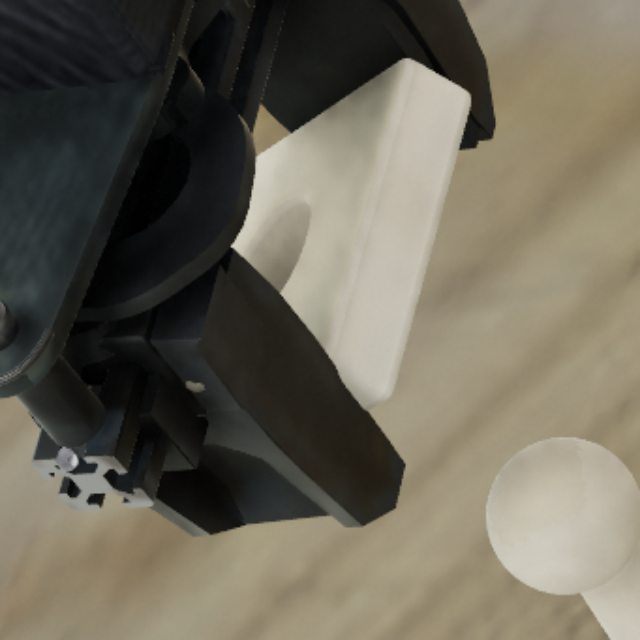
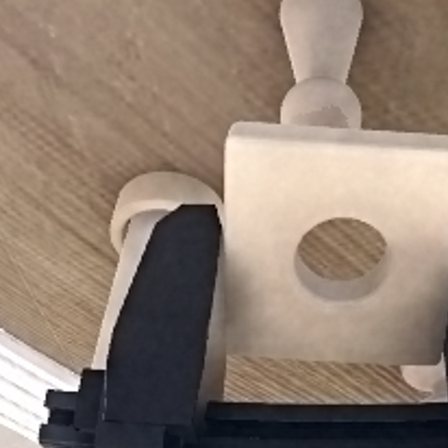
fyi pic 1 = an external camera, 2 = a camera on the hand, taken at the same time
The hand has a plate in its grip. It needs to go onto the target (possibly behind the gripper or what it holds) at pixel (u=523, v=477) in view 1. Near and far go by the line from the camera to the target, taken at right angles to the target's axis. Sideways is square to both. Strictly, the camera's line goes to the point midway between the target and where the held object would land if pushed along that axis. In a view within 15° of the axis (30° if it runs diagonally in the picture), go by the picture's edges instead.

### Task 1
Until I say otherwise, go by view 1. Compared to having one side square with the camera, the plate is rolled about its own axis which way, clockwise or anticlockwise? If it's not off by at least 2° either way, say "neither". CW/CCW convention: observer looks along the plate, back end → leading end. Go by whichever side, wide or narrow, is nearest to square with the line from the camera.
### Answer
anticlockwise
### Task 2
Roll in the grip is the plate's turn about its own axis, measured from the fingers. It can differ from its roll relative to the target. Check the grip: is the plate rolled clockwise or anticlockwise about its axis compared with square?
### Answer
clockwise
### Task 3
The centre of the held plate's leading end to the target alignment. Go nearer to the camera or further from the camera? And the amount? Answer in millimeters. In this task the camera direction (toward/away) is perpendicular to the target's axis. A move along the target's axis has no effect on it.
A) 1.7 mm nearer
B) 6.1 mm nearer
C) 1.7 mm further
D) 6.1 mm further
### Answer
B
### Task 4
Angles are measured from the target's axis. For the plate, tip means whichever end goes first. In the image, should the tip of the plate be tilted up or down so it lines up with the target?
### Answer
down
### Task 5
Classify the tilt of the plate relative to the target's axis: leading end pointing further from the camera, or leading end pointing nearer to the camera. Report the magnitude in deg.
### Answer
nearer, 16°
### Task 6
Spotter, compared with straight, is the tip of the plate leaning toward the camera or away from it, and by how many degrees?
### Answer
Toward the camera, 16°
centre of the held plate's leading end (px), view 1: (334, 304)
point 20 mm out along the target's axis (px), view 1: (435, 393)
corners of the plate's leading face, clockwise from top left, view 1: (278, 219), (478, 90), (398, 400), (194, 511)
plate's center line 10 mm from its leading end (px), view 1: (266, 267)
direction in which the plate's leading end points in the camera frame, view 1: [0.80, 0.44, 0.40]
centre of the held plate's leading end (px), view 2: (339, 238)
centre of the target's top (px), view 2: (320, 141)
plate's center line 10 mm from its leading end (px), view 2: (340, 261)
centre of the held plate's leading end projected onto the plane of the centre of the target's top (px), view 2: (336, 125)
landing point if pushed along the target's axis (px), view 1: (496, 458)
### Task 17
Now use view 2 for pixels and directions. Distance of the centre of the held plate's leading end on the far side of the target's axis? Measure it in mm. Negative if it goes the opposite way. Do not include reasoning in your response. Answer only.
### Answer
-4.8
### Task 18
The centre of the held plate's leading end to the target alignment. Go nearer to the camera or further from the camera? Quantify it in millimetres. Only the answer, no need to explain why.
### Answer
further, 4.8 mm
